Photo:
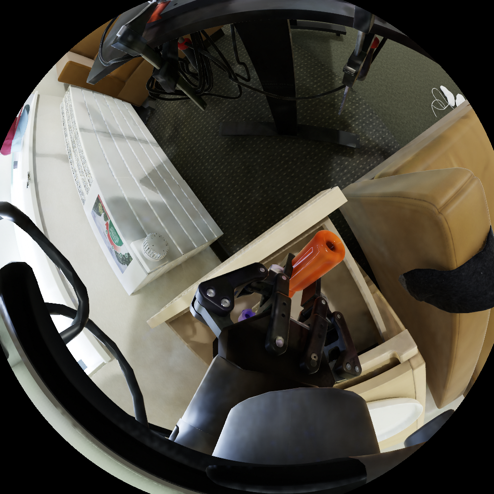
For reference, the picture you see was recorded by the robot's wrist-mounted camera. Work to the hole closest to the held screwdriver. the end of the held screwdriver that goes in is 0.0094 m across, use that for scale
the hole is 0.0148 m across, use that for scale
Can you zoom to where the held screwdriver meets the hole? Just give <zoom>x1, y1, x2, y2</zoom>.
<zoom>200, 260, 300, 360</zoom>
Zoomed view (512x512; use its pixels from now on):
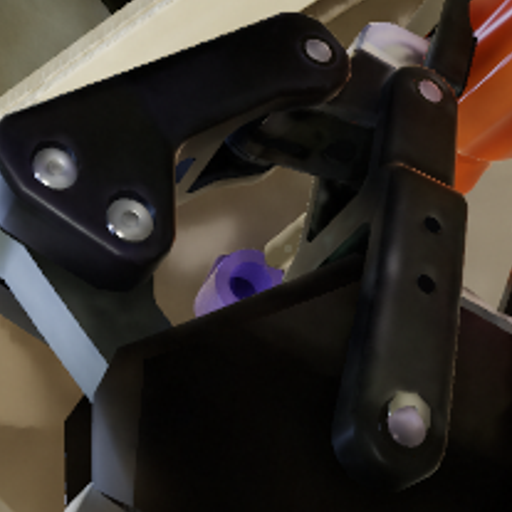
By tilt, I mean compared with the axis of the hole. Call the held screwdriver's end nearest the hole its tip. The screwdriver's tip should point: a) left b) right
b
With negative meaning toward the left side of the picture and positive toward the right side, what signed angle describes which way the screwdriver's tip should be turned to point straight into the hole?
+7°
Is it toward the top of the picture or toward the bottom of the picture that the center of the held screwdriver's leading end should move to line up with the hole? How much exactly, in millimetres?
1.1 mm up
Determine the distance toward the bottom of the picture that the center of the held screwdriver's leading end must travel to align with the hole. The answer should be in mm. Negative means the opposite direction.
-1.1
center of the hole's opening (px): [250, 282]
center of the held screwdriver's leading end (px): [265, 264]
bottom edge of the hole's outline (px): [250, 303]
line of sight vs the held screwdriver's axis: 25 degrees
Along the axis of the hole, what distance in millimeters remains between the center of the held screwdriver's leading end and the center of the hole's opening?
Hard to tell at this size: roughly 3 to 36 mm. A closer look would settle it.
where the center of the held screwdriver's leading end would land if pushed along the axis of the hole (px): [246, 285]
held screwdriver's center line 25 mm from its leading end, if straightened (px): [285, 242]
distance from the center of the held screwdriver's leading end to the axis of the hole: 1.8 mm
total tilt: 7 degrees
